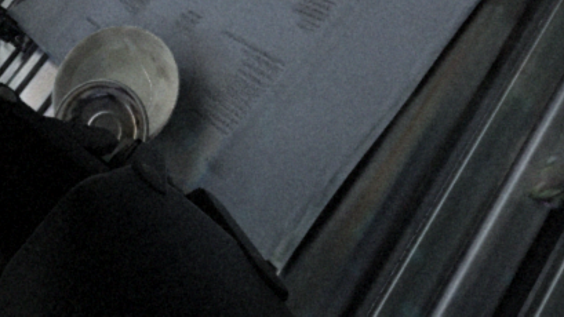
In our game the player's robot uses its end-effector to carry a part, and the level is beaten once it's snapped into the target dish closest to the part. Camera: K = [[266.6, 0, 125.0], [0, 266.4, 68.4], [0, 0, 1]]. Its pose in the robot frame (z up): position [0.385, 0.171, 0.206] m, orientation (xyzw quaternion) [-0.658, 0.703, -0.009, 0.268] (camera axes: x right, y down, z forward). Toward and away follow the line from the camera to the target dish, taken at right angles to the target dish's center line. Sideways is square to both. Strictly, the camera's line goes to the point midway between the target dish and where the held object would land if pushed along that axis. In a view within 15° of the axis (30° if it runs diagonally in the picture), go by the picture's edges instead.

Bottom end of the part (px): [105, 131]
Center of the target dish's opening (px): [109, 84]
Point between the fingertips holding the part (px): [132, 158]
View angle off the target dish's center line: 31 degrees
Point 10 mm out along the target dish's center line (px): [103, 80]
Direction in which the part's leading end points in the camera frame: [0.29, 0.32, 0.90]
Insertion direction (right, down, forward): [0.37, 0.37, 0.86]
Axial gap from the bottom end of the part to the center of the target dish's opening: 4.2 mm
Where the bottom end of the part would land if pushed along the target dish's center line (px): [108, 132]

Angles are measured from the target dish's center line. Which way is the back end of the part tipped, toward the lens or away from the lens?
Toward the lens

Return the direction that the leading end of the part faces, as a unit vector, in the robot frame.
[0.06, 0.09, -0.99]

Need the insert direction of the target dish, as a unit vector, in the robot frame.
[0.00, 0.00, -1.00]

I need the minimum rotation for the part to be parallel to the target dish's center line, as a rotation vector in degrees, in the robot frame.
[-5, 4, 0]

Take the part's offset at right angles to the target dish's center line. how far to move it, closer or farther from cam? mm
farther, 17.7 mm

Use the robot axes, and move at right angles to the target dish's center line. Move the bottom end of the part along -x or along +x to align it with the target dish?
+x
